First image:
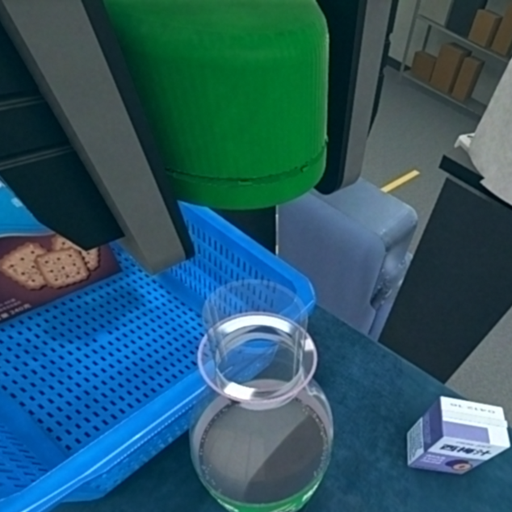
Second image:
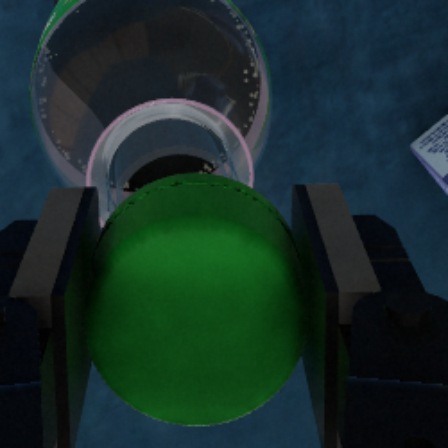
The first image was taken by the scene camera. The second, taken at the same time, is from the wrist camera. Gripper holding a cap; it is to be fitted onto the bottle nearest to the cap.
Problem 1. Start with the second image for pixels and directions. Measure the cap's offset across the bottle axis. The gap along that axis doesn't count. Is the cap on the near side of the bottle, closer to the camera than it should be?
Yes
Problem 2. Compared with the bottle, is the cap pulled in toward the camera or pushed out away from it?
Pulled in
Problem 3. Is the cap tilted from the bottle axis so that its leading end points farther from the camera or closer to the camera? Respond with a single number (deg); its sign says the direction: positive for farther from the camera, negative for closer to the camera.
1
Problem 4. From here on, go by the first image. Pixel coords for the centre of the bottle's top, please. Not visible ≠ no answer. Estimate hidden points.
(257, 313)
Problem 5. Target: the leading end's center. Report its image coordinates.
(230, 149)
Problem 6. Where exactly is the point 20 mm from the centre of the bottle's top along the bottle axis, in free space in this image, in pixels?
(252, 241)
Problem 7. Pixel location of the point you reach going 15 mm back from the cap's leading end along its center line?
(202, 6)
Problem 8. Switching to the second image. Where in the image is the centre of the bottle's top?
(177, 212)
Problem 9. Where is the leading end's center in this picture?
(196, 272)
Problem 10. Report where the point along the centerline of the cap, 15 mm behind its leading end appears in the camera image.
(195, 321)
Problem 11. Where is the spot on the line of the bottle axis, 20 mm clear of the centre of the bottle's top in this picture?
(187, 258)
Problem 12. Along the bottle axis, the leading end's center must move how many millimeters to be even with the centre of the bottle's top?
34 mm
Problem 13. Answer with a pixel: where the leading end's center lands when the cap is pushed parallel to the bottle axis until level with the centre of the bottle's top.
(177, 190)
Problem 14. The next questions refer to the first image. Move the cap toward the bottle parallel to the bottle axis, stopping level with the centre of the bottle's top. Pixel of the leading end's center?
(247, 303)
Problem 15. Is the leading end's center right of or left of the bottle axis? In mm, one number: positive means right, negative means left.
-2
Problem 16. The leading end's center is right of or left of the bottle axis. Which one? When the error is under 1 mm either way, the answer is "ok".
left
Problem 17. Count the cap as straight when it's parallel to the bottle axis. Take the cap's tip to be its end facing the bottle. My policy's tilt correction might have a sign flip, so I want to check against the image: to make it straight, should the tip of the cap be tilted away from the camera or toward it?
The tip should be tilted toward the camera.
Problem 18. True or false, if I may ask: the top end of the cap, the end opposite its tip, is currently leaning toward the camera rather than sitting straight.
True
